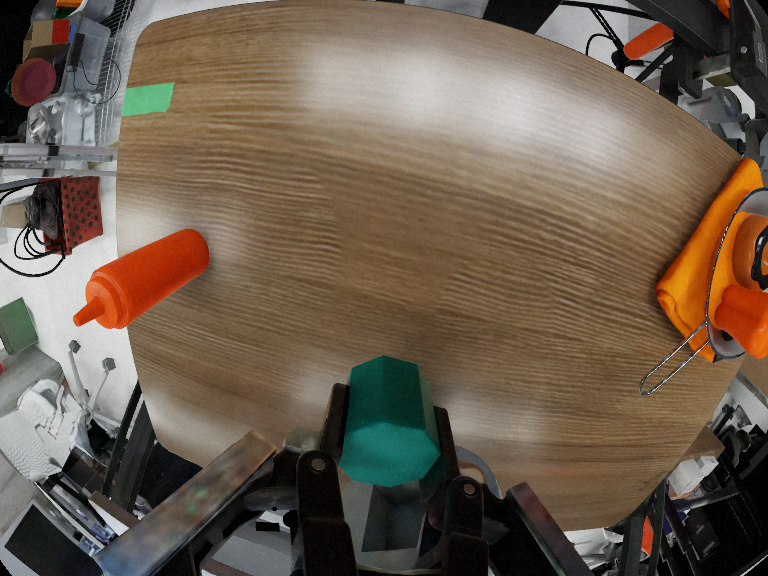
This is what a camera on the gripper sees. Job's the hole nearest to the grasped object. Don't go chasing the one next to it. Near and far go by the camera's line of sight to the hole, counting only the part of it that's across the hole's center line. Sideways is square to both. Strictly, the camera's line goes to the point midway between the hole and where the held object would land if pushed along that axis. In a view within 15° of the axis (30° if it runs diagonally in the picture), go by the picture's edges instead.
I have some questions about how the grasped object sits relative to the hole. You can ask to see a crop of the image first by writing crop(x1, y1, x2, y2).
crop(290, 330, 530, 570)
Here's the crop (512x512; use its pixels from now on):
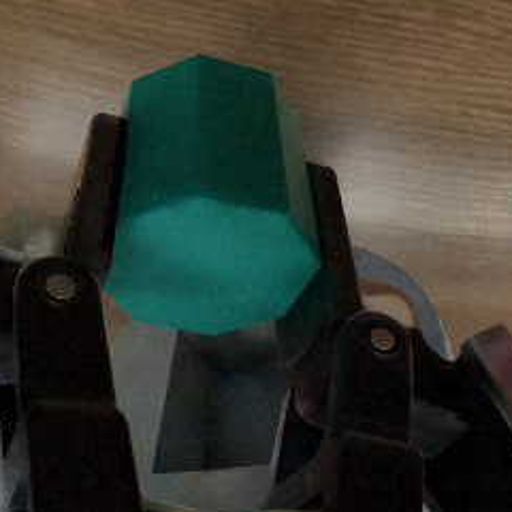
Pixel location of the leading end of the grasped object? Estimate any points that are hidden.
[246, 249]
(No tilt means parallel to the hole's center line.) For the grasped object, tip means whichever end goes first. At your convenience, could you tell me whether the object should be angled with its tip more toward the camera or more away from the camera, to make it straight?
Toward
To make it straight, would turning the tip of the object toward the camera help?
Yes
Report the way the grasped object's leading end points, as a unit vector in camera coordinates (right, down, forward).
[0.45, 0.83, 0.33]
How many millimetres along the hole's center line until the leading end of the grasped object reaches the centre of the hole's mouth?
30.9 mm
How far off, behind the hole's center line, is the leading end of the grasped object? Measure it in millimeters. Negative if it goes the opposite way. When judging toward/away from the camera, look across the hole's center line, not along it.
+6.0
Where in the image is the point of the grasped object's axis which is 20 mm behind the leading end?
[203, 190]
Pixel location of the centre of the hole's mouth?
[245, 385]
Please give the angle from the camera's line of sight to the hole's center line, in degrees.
39
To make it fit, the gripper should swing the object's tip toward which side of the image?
Left
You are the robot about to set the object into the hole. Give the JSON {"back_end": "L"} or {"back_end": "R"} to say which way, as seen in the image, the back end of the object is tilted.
{"back_end": "L"}
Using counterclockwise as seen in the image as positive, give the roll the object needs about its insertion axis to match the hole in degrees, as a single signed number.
-5
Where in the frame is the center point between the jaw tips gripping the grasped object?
[205, 169]
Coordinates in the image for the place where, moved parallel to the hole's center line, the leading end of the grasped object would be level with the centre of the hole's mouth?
[298, 328]
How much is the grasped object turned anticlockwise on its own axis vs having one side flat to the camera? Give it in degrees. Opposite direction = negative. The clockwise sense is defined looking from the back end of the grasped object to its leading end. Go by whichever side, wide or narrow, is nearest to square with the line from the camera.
-24
